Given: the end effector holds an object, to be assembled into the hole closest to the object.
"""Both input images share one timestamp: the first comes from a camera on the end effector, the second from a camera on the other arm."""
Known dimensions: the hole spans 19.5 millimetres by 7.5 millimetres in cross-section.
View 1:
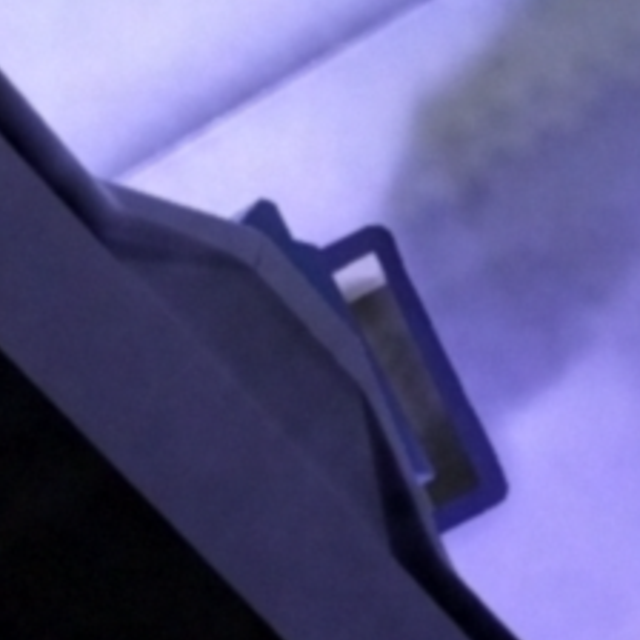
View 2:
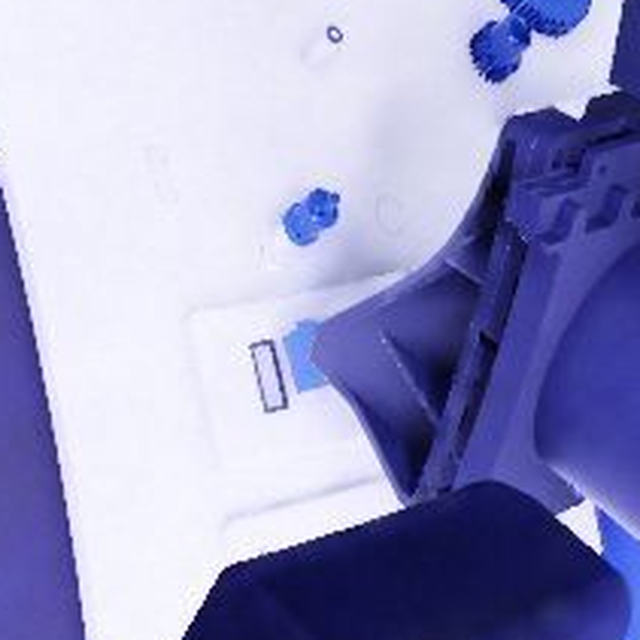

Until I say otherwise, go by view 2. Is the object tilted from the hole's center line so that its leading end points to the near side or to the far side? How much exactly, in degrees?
0 degrees
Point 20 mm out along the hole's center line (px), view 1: (273, 369)
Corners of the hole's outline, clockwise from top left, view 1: (287, 294), (372, 246), (483, 485), (394, 531)
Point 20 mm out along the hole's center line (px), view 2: (306, 352)
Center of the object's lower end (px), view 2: (297, 364)
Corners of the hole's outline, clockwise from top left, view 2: (253, 347), (270, 344), (284, 404), (267, 408)
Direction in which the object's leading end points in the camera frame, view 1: [0.45, 0.08, 0.89]
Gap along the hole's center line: 13.0 mm
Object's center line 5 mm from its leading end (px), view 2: (306, 358)

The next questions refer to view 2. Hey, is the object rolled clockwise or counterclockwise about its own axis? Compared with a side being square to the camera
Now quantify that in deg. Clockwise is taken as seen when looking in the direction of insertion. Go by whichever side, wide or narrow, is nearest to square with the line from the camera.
11 degrees clockwise

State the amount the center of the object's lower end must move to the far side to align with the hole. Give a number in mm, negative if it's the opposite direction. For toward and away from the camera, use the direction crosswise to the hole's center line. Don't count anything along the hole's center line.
-0.9

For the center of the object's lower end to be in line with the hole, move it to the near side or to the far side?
Near side
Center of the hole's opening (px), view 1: (383, 388)
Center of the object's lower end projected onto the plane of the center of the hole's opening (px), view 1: (404, 394)

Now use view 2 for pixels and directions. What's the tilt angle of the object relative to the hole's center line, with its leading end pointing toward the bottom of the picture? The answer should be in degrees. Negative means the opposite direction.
-1

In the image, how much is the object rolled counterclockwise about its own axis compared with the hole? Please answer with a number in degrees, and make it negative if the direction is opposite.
3

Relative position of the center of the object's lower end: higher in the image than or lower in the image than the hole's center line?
Lower
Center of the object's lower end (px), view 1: (336, 382)
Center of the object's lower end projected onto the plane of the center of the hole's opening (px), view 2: (273, 378)
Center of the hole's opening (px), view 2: (269, 376)

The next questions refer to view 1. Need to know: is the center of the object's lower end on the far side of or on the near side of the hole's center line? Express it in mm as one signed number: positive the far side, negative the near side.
-1.7

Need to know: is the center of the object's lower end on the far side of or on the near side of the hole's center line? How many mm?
1.7 mm to the near side
